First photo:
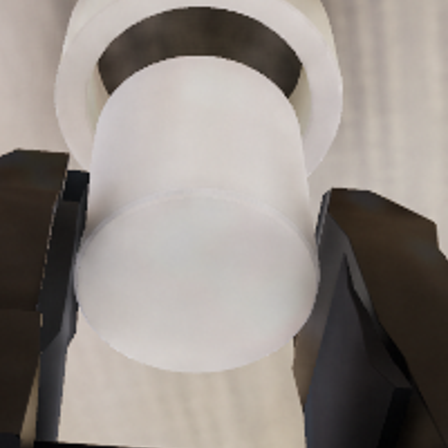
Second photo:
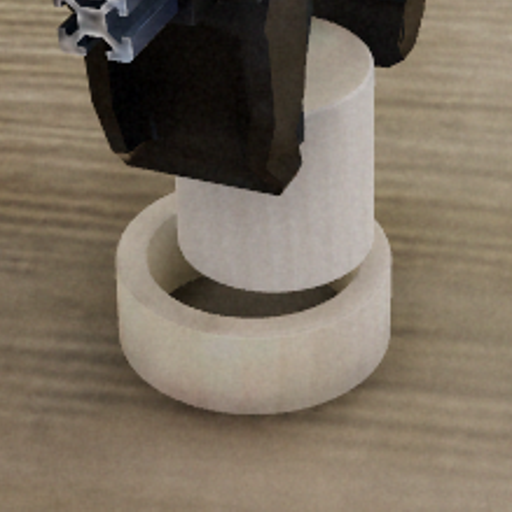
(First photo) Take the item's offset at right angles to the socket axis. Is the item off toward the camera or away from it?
away
